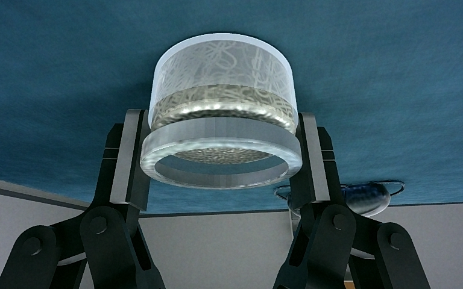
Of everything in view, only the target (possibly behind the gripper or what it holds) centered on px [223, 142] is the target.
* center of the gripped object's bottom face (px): [222, 154]
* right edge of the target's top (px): [293, 142]
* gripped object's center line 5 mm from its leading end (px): [222, 165]
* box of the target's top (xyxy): [150, 104, 296, 165]
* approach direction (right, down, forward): [-0.01, -0.92, 0.40]
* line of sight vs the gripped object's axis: 69°
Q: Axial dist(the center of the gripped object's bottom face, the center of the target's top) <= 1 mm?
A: no
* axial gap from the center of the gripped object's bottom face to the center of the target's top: 2.9 mm
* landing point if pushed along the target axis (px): [222, 147]
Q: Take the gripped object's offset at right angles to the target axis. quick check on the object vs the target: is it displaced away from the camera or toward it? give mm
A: away from the camera, 5.1 mm
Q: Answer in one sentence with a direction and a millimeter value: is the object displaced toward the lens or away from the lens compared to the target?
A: It is displaced 5.1 mm away from the lens.
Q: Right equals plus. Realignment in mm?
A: 0.7 mm
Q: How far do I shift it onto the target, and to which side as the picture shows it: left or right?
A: 0.7 mm to the right
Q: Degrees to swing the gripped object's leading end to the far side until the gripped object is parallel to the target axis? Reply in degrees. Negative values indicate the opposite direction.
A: 0
